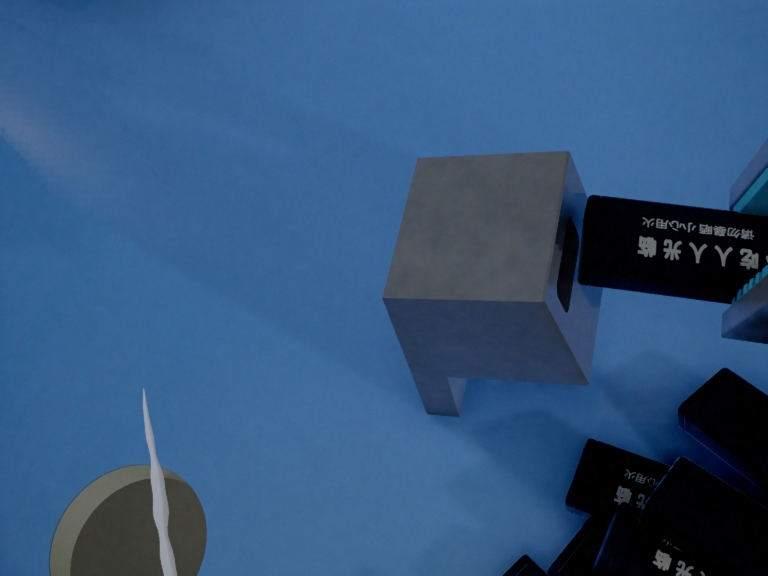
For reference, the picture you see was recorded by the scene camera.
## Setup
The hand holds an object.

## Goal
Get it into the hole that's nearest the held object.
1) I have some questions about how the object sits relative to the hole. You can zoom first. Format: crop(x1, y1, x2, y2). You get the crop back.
crop(488, 70, 768, 350)
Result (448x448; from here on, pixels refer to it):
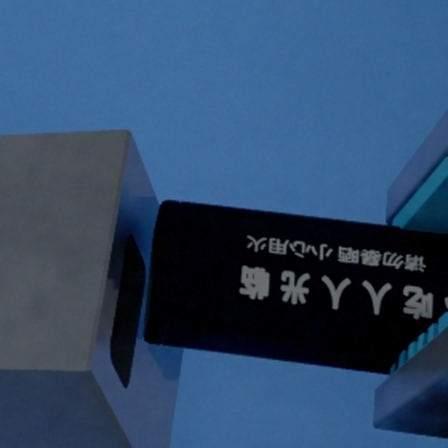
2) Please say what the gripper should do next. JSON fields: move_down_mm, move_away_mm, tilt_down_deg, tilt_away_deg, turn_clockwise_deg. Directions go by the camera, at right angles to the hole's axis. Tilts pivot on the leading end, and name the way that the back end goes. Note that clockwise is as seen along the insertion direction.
{"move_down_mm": 5.9, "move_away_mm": -1.8, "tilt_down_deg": -7, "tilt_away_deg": -18, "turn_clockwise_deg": 0}
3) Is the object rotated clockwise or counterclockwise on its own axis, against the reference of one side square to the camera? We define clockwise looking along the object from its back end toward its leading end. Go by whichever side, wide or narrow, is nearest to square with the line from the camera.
Clockwise
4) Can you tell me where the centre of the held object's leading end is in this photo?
(151, 270)
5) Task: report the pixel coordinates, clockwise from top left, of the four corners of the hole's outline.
(129, 226), (147, 269), (127, 394), (107, 356)
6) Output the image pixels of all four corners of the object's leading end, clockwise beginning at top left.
(162, 191), (149, 313), (140, 348), (153, 230)
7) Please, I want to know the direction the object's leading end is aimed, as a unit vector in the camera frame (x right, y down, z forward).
[-0.98, -0.13, 0.14]
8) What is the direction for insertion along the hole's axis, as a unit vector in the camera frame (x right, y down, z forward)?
[-0.90, -0.02, 0.44]
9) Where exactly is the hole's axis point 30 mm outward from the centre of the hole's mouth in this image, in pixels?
(345, 312)
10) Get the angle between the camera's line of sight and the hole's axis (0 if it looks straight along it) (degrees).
75°
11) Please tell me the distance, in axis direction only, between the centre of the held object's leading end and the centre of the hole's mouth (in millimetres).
3 mm
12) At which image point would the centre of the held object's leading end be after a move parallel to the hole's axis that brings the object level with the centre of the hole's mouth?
(132, 270)
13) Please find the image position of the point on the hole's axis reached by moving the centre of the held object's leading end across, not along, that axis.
(147, 311)
